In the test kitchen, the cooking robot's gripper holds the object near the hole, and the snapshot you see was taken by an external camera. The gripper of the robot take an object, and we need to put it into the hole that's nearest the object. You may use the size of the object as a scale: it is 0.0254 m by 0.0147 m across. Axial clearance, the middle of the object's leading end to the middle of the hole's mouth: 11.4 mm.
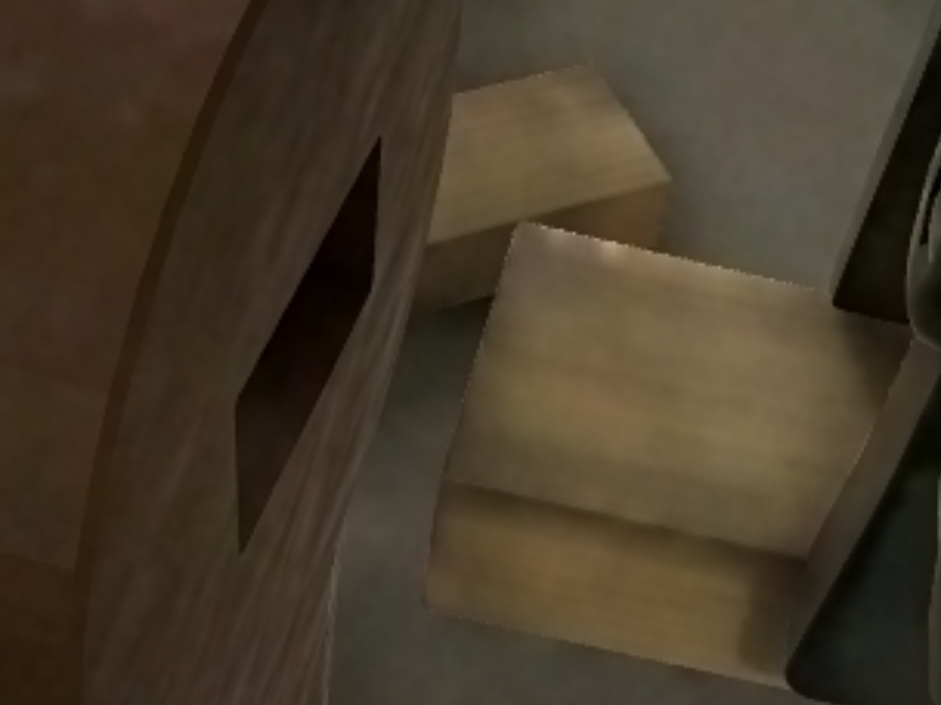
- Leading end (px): (469, 407)
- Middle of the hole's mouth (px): (313, 338)
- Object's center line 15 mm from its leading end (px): (676, 454)
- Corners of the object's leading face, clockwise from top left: (517, 215), (494, 352), (418, 612), (438, 477)
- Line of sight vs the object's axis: 86 degrees
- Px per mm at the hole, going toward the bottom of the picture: 14.5
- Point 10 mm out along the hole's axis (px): (452, 376)
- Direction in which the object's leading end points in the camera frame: [-0.97, -0.23, -0.06]
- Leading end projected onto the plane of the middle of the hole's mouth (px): (314, 364)
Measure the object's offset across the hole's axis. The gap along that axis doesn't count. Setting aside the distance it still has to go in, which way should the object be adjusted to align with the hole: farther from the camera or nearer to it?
Nearer
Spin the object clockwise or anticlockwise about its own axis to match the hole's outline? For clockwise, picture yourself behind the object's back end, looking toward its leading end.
Anticlockwise
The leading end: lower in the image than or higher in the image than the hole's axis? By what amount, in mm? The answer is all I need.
2 mm lower
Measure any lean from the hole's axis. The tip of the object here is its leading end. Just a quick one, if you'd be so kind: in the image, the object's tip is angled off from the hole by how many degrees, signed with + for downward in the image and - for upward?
+3°
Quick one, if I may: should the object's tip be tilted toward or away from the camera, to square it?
Away
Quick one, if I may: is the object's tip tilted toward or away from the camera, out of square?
Toward
